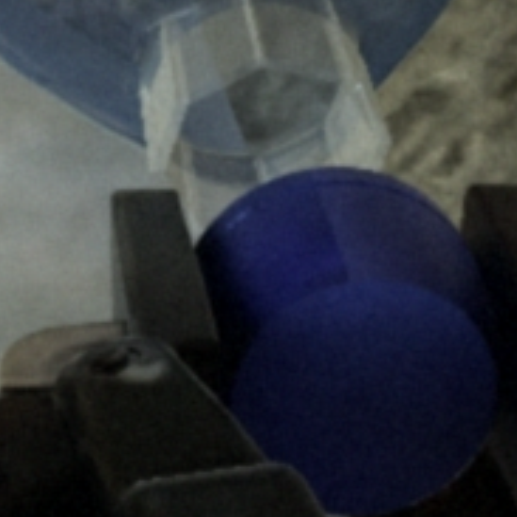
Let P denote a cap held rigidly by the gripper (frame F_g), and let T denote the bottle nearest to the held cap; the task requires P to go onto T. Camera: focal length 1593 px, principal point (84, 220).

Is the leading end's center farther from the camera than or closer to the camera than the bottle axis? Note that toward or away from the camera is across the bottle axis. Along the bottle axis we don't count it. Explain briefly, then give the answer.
Leading end at (324, 303), bottle at (271, 158)
Gap along the axis ≈ 12.7 mm
Pushed straight on, it lands at (306, 229)
Its miss has a component of 77.2 px farther from the camera
Scale that way ≈ 7.19 px/mm
Offset = 77.2 / 7.19 = 10.7 mm
Answer: farther
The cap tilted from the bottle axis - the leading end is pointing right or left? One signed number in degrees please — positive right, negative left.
-3
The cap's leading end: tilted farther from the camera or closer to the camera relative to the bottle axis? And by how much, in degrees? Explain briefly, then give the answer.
If it were straight, the cap would be seen about 42° from end-on
It's seen about 27° from end-on
Its tail end leans 42 - 27 = 15° closer to the camera, so its leading end points farther from the camera
Answer: 15° farther
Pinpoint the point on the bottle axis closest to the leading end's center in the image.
(288, 230)
